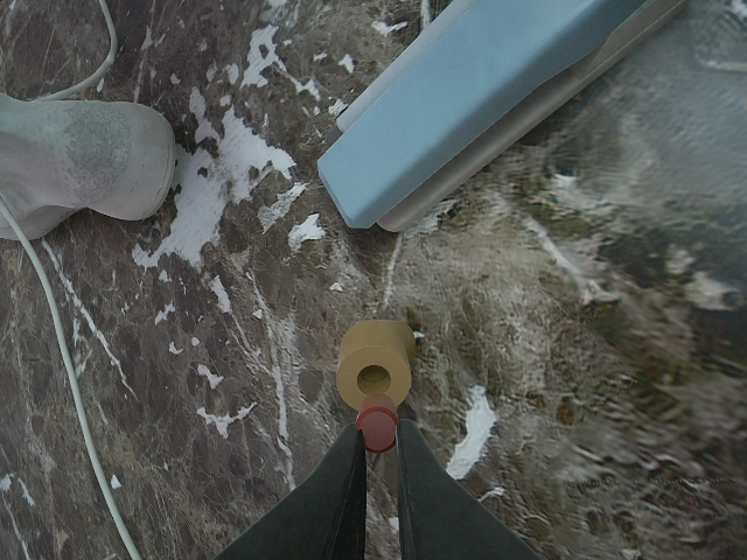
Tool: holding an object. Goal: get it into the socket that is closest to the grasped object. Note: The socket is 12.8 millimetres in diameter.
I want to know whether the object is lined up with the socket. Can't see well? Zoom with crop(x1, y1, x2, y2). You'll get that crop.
crop(270, 290, 510, 530)
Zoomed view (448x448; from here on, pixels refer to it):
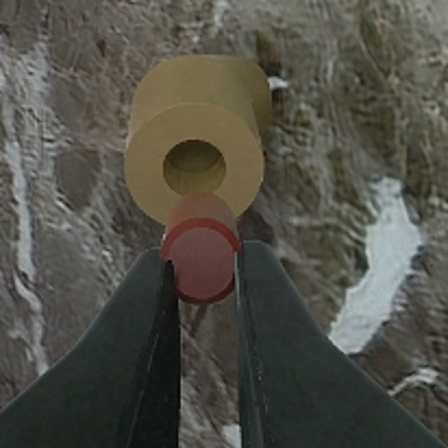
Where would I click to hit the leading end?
[201, 225]
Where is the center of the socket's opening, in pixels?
[194, 169]
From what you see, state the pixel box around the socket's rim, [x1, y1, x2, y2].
[162, 139, 226, 197]
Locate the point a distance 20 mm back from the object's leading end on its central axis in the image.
[201, 246]
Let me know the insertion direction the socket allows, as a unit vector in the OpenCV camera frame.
[-0.02, -0.25, 0.97]
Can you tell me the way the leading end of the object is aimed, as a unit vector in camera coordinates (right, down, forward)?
[0.01, 0.12, 0.99]
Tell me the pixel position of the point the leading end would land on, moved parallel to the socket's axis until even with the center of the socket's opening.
[198, 167]
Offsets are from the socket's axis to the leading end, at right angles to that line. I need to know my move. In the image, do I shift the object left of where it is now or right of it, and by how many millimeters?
Left of it, 0.8 mm
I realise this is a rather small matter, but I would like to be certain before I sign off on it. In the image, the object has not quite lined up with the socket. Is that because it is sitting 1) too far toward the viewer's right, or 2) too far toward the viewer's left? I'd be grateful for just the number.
1
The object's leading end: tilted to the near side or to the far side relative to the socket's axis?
Far side
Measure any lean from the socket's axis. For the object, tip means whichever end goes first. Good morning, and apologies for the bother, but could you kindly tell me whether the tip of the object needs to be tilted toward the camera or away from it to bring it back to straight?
Toward
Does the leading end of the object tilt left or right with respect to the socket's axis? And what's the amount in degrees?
0.6° right
